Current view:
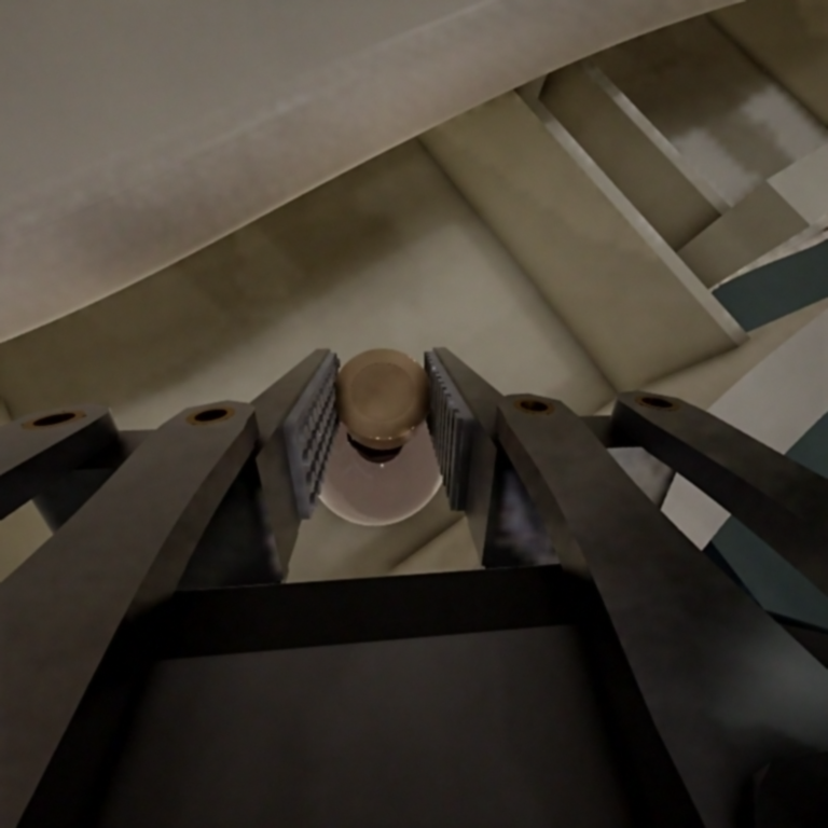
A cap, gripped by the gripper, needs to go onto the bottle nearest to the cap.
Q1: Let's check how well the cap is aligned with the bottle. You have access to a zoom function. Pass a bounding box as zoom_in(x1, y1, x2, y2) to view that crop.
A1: zoom_in(300, 340, 450, 490)
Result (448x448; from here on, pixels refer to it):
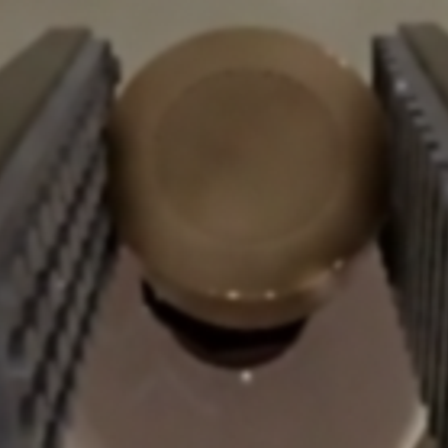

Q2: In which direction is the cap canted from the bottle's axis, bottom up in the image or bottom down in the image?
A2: Down

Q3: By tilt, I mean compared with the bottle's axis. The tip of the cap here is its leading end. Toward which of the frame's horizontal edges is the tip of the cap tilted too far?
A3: Toward the bottom edge

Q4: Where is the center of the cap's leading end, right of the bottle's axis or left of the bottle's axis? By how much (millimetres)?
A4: Right, 1.6 mm

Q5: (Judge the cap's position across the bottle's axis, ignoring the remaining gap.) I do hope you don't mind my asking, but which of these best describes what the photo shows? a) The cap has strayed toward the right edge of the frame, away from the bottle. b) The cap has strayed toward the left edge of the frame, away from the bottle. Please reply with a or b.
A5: a

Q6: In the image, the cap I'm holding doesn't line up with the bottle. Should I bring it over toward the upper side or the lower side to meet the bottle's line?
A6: lower
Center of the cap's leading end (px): (251, 203)
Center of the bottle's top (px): (236, 251)
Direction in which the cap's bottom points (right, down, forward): [-0.07, 0.31, 0.95]
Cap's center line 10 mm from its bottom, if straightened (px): (252, 177)
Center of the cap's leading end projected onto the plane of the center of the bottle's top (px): (251, 210)
